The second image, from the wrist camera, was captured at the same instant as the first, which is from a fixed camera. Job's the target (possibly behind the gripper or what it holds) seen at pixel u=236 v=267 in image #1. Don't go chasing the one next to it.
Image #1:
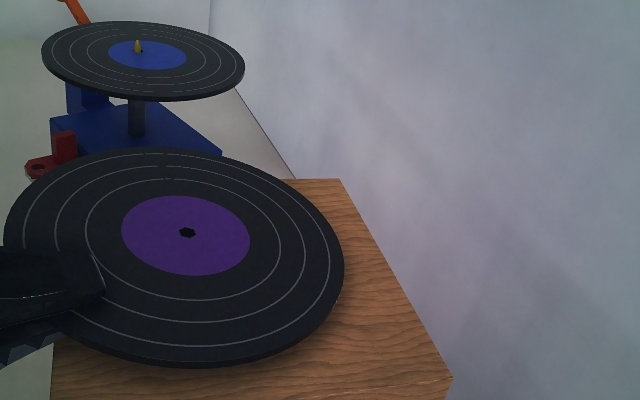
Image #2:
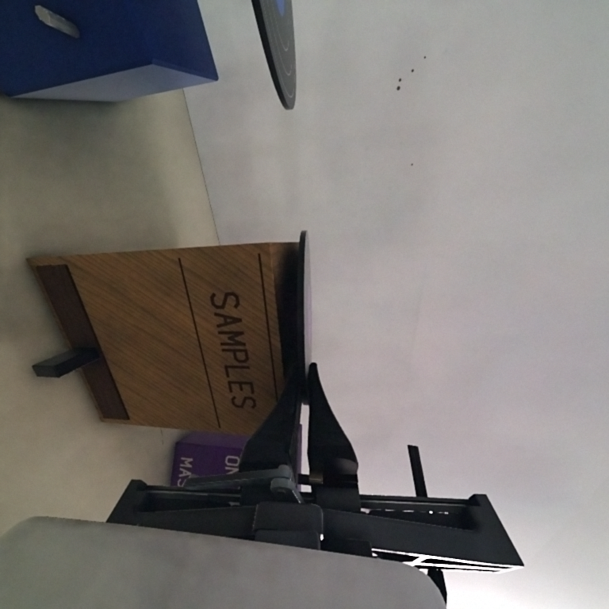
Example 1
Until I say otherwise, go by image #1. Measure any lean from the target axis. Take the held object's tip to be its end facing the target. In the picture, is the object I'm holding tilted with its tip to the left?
Yes

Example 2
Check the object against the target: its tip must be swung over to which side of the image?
Right

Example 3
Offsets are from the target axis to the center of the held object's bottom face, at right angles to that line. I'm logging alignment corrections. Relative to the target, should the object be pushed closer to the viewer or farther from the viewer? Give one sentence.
It should be pushed closer to the viewer.

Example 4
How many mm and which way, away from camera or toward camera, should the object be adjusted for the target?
5.8 mm toward the camera.

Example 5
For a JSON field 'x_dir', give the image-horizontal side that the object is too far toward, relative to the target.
left

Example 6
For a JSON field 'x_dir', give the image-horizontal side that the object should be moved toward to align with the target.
right
